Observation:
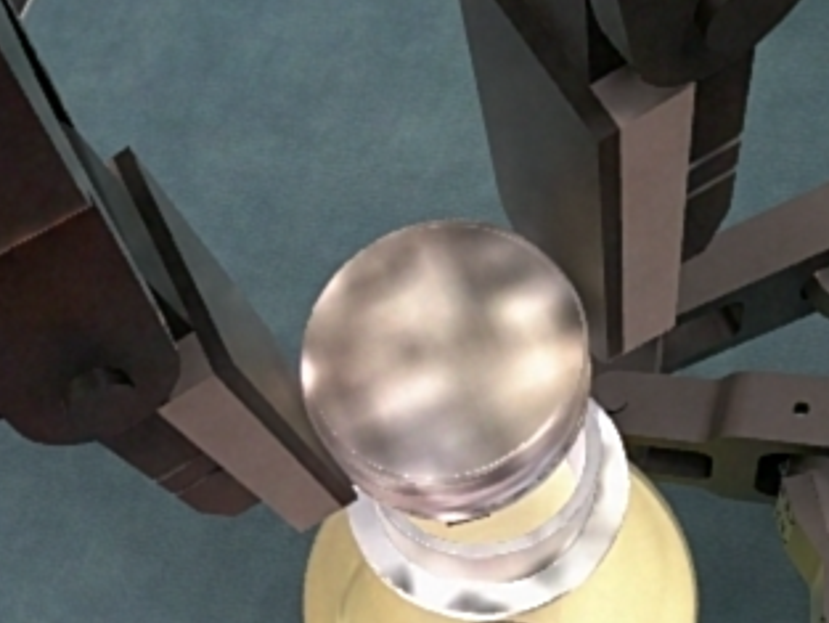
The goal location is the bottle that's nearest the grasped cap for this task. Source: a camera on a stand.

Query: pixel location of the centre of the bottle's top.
(479, 446)
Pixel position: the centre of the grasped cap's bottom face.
(449, 390)
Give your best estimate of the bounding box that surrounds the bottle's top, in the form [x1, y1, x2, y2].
[363, 340, 603, 558]
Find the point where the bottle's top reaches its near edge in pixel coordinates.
(494, 557)
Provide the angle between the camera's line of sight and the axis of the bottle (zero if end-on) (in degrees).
23
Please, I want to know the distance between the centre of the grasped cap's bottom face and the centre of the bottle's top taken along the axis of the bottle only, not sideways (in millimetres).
3.4
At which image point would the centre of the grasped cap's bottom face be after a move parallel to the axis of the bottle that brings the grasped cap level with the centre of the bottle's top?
(452, 404)
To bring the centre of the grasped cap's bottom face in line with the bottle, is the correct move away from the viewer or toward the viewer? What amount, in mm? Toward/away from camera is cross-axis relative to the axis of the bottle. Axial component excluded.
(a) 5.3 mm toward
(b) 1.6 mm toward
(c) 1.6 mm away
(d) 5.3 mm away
a
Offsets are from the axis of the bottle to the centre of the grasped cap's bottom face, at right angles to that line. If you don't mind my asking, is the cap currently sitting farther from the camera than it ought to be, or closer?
farther
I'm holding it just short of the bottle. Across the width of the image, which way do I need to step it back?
To the right.
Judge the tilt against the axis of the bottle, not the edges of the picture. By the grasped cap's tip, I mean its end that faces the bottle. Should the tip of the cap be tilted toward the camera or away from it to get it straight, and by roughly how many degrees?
Toward the camera, 9°
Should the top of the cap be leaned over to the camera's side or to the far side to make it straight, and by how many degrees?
To the far side, 9 degrees.
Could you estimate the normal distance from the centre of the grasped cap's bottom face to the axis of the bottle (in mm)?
5.8
